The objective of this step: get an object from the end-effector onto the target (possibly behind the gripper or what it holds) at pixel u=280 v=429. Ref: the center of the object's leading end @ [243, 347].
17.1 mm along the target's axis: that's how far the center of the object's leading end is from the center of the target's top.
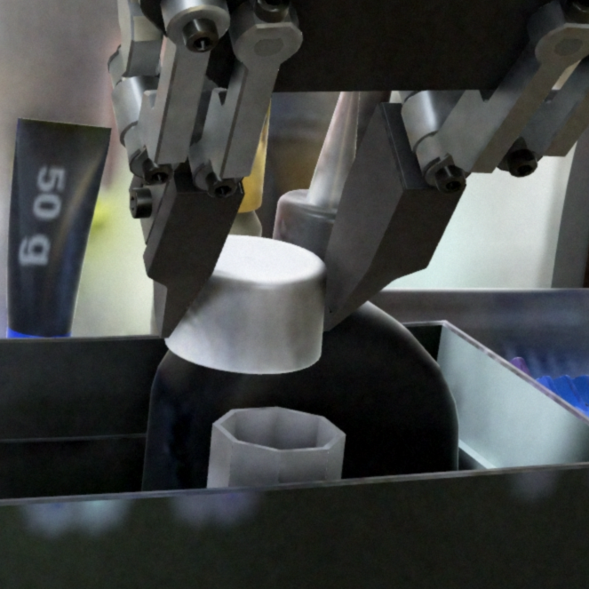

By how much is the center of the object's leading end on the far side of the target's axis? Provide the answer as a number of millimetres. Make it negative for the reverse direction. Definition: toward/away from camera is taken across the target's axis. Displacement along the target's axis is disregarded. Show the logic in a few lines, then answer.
Bottom at [243, 347], target at [280, 429]
Gap along the axis ≈ 17.1 mm
Pushed straight on, it lands at [235, 425]
Its miss has a component of 0.9 px towards the camera
Scale that way ≈ 1.65 px/mm
Offset = 0.9 / 1.65 = 0.5 mm
Answer: -0.5
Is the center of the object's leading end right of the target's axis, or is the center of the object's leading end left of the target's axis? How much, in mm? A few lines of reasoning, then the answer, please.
Bottom at [243, 347], target at [280, 429]
Gap along the axis ≈ 17.1 mm
Pushed straight on, it lands at [235, 425]
Its miss has a component of 44.7 px left
Scale that way ≈ 4.86 px/mm
Offset = 44.7 / 4.86 = 9.2 mm
Answer: 9.2 mm left
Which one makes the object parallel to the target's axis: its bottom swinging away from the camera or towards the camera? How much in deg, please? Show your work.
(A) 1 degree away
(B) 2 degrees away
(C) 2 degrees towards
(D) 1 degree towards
If it were straight, the object would be seen about 72° from end-on
It's seen about 70° from end-on
Its rear end leans 72 - 70 = 2° towards the camera, so its bottom points away from the camera
Answer: C
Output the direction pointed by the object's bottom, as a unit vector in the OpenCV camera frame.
[-0.08, 0.93, 0.35]
